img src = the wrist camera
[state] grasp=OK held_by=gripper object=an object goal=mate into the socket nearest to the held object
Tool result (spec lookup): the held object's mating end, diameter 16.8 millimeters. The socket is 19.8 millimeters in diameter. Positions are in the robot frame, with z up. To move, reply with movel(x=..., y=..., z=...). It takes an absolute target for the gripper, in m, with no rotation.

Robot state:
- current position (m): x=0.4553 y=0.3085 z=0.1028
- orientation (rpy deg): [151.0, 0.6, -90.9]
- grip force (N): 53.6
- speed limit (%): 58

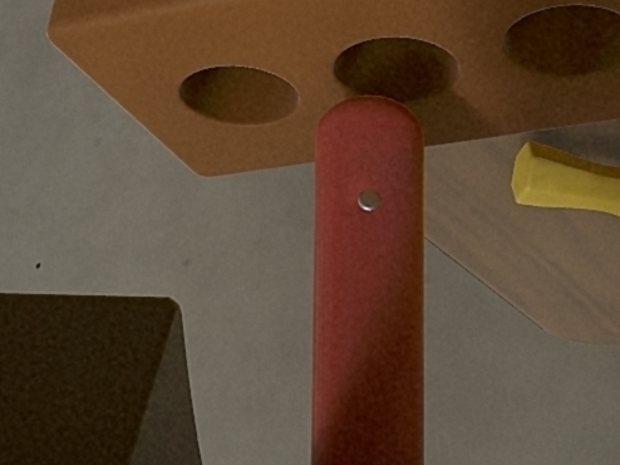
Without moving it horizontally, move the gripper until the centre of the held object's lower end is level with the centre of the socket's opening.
movel(x=0.4553, y=0.3085, z=0.0968)

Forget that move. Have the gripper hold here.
movel(x=0.4553, y=0.3085, z=0.1028)
